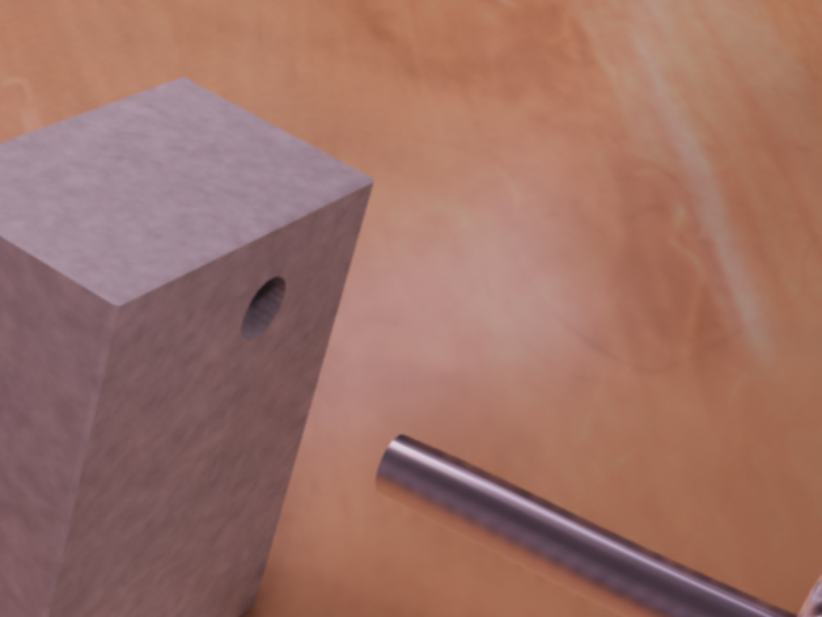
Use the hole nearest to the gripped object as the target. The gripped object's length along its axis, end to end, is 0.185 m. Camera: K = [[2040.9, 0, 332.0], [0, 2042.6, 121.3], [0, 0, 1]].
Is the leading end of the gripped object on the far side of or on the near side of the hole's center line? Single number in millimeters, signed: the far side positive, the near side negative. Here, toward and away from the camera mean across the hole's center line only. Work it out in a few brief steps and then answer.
Leading end at (391, 464), hole at (263, 308)
Gap along the axis ≈ 27.0 mm
Pushed straight in, it lands at (217, 359)
Its miss has a component of 13.6 px to the near side
Scale that way ≈ 3.27 px/mm
Offset = 13.6 / 3.27 = 4.2 mm
Final answer: -4.2
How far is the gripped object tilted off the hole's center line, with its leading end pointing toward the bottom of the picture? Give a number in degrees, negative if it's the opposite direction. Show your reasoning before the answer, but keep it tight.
Leading end at (391, 464)
30 mm back along its center line: (616, 565)
If it were straight, that would be at (604, 593)
The difference has a component of 29.5 px toward the top of the picture
At about 8.81 px/mm, that's 29.5 / 8.81 = 3.3 mm
Its rear end leans asin(3.3 / 30) = 6° that way, so its leading end points toward the bottom of the picture
Final answer: +6
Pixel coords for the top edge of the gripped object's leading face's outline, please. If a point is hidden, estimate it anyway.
(404, 434)
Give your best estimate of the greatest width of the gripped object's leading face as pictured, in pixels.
65 px
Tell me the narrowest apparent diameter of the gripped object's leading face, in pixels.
23 px
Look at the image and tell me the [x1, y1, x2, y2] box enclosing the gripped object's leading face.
[374, 434, 407, 494]
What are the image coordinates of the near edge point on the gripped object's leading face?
(381, 458)
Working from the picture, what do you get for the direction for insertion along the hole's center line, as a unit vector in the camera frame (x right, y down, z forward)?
[-0.80, -0.42, 0.43]
